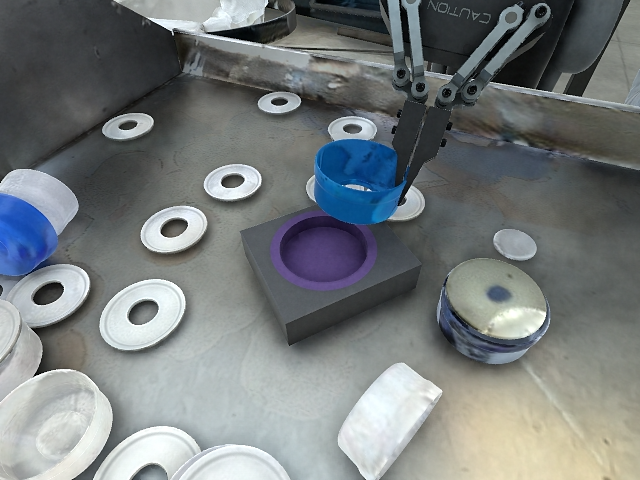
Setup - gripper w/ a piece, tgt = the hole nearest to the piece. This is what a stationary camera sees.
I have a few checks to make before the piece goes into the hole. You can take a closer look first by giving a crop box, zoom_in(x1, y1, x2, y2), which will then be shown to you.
zoom_in(240, 90, 490, 340)
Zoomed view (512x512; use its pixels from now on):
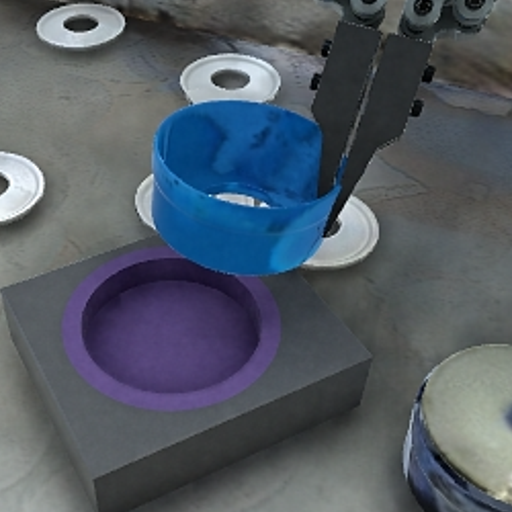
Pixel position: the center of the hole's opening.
x=171, y=320
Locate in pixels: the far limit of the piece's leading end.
x=234, y=174
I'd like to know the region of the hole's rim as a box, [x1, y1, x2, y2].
[80, 257, 261, 393]
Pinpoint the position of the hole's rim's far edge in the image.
x=174, y=257
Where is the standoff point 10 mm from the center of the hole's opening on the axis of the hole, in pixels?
x=170, y=300
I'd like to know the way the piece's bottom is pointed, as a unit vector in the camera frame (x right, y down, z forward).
[-0.09, 0.72, 0.69]
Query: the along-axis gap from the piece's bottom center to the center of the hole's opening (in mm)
26.5
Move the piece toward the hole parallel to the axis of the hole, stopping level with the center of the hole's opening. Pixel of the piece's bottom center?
x=232, y=279
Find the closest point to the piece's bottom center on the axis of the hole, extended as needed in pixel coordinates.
x=170, y=264
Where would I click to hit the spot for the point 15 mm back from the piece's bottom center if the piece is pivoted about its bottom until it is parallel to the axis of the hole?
x=238, y=186
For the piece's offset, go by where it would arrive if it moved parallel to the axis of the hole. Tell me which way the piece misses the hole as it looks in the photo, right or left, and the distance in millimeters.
Right, 21.0 millimeters
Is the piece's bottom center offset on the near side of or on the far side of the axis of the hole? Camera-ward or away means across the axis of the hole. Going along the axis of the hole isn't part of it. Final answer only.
Far side
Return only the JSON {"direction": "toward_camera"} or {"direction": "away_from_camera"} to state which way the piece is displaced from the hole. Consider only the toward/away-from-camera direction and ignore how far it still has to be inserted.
{"direction": "away_from_camera"}
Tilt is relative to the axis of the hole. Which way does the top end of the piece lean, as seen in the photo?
Right
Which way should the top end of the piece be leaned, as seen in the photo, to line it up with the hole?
Left
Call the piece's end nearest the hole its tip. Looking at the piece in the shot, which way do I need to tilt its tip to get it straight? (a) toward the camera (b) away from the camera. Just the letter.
b
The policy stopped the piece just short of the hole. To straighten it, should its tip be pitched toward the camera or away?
Its tip should be pitched away from the camera.
